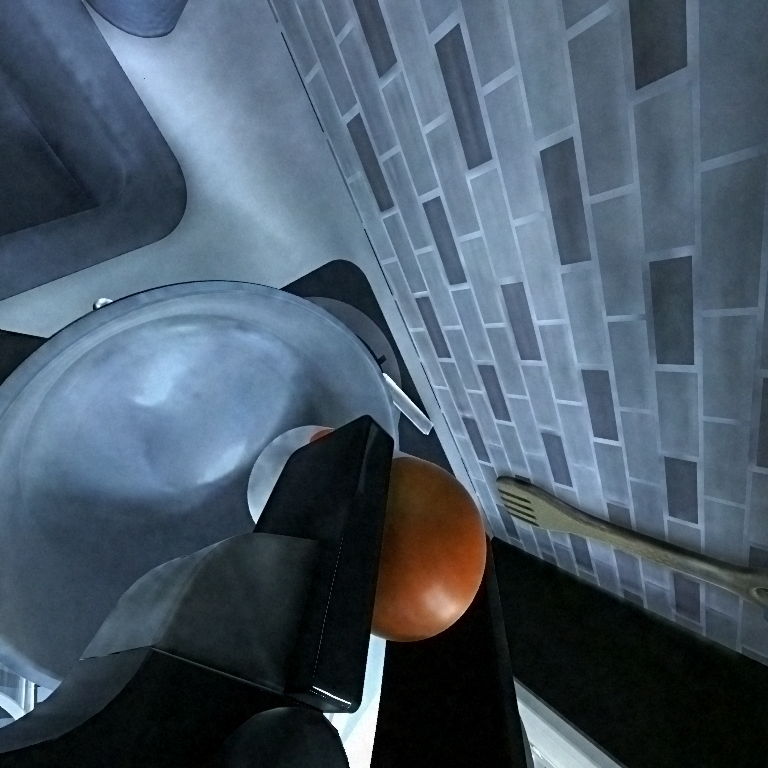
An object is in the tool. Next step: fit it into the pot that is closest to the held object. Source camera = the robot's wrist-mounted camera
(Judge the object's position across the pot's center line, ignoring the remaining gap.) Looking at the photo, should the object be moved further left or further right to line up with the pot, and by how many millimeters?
Further left, 9.4 mm

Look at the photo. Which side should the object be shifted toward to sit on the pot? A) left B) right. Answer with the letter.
A

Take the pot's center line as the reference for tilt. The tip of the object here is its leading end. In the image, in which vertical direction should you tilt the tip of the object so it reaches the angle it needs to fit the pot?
Up

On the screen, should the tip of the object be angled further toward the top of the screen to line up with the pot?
Yes

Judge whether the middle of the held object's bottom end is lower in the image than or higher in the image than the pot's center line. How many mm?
higher, 3.5 mm

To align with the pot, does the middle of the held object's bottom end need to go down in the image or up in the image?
down
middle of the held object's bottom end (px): [307, 483]
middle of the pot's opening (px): [254, 484]
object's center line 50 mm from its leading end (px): [415, 547]
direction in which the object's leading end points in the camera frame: [-0.55, 0.02, 0.83]
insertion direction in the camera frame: [-0.64, -0.08, 0.77]
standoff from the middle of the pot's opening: 17.7 mm
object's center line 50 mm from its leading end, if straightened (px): [437, 567]
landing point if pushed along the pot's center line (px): [282, 467]
